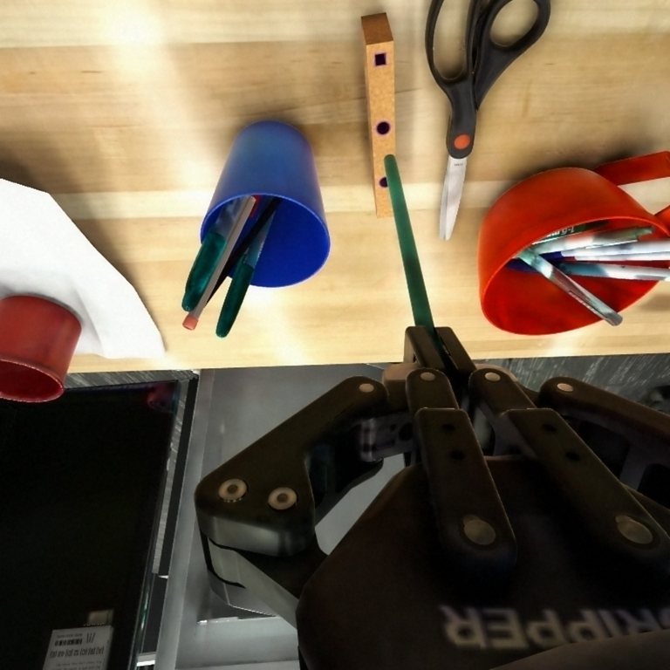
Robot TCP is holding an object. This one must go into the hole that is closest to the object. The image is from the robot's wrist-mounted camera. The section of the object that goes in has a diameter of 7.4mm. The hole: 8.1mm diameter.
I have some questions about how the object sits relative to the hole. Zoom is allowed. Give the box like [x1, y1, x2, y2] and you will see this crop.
[320, 90, 440, 210]
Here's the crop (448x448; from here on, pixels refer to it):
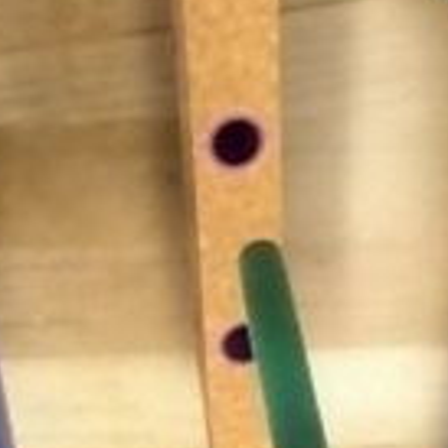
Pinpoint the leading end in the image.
[259, 256]
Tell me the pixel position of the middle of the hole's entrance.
[236, 142]
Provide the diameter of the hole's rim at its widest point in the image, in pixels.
50 px
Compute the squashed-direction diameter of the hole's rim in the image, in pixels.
44 px
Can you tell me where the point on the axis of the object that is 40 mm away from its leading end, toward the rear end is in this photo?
[291, 407]
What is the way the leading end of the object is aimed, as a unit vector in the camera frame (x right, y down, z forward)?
[-0.03, -0.78, 0.63]
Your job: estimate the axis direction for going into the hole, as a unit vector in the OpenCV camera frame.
[-0.04, -0.82, 0.57]
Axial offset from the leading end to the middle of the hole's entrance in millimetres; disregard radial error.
37.1 mm
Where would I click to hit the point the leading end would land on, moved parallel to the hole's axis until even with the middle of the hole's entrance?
[234, 127]
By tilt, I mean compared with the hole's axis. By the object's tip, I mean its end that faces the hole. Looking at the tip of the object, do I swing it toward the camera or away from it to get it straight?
Toward
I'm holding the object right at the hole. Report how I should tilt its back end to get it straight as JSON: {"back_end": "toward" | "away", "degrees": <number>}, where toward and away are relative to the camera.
{"back_end": "away", "degrees": 3.7}
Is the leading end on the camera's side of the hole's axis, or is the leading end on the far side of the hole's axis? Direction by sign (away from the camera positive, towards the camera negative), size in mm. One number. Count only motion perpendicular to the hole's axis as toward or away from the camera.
-2.8
